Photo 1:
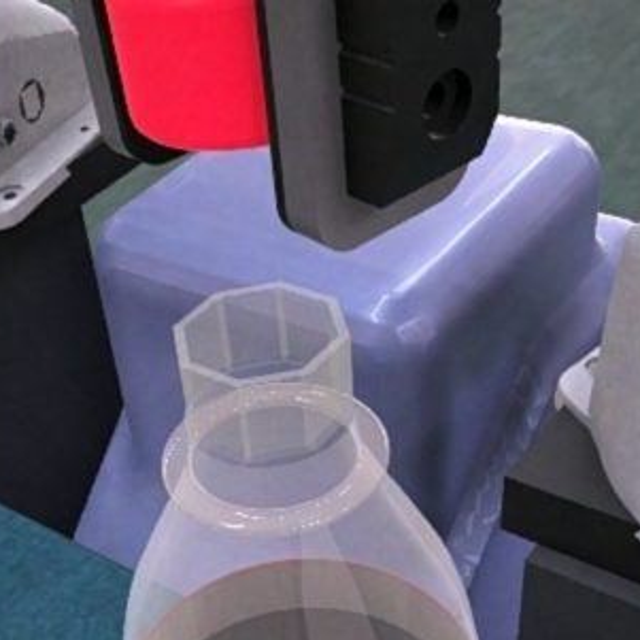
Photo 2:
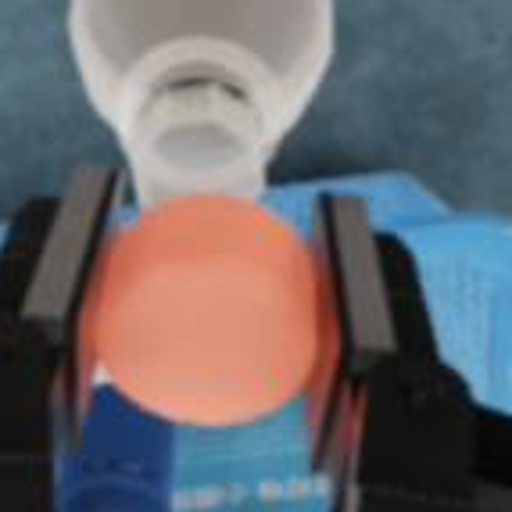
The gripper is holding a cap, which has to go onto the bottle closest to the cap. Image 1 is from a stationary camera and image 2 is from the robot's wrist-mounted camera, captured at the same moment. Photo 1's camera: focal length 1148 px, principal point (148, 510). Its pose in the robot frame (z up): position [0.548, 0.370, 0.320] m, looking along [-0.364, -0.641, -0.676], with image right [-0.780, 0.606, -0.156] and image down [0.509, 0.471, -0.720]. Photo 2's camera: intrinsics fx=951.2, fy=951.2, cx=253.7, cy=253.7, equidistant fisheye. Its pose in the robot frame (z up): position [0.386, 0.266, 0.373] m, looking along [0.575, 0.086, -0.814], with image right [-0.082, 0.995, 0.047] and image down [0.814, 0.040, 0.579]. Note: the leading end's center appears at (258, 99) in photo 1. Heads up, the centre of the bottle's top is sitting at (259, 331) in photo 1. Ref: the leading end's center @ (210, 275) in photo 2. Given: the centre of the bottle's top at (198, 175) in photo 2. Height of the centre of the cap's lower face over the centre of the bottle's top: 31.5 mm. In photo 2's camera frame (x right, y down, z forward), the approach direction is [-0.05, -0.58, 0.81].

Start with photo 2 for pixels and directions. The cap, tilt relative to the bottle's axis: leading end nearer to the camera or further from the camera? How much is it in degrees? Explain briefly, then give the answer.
If it were straight, the cap would be seen about 37° from end-on
It's seen about 36° from end-on
Its tail end leans 37 - 36 = 1° nearer to the camera, so its leading end points further from the camera
Final answer: Further, 1°
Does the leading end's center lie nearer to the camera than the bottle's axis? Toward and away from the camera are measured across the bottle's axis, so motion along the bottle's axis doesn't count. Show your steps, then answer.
Photo 2: leading end at (210, 275), bottle at (198, 175)
Photo 1: leading end at (258, 99), bottle at (259, 331)
Let g be the gap along the axis, d the offset away from photo 2's camera, and s the offset to the right in photo 2
s ≈ 1.9 mm
In photo 2 it looks 14.3 mm out along the axis: 0.51 g + 0.86 d - 0.01 s = 14.3
In photo 1 it looks 25.9 mm out along the axis: 0.82 g - 0.38 d - 0.43 s = 25.9
Solving: g = 31.6 mm, d = -2.1 mm
Final answer: Yes
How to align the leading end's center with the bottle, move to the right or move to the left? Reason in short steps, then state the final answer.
Leading end at (210, 275), bottle at (198, 175)
Gap along the axis ≈ 31.5 mm
Pushed straight on, it lands at (209, 165)
Its miss has a component of 11.0 px to the right
Scale that way ≈ 5.83 px/mm
Offset = 11.0 / 5.83 = 1.9 mm
Final answer: Left
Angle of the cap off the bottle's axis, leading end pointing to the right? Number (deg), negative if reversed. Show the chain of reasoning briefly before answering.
Leading end at (210, 275)
10 mm back along its center line: (207, 318)
If it were straight, that would be at (211, 319)
The difference has a component of 4.7 px to the left
At about 7.41 px/mm, that's 4.7 / 7.41 = 0.6 mm
Its tail end leans asin(0.6 / 10) = 3° that way, so its leading end points to the right
Final answer: 3
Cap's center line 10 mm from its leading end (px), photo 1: (246, 9)
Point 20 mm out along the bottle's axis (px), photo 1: (244, 194)
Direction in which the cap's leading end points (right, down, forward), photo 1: [0.19, 0.75, 0.63]
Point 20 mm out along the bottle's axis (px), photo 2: (198, 241)
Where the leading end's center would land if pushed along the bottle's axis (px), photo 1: (279, 328)
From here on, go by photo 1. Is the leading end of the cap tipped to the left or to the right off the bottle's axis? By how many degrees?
Right, 2°
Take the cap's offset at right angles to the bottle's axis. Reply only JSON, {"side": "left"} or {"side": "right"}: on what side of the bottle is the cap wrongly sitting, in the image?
{"side": "right"}
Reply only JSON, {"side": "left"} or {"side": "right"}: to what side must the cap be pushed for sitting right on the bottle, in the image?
{"side": "left"}
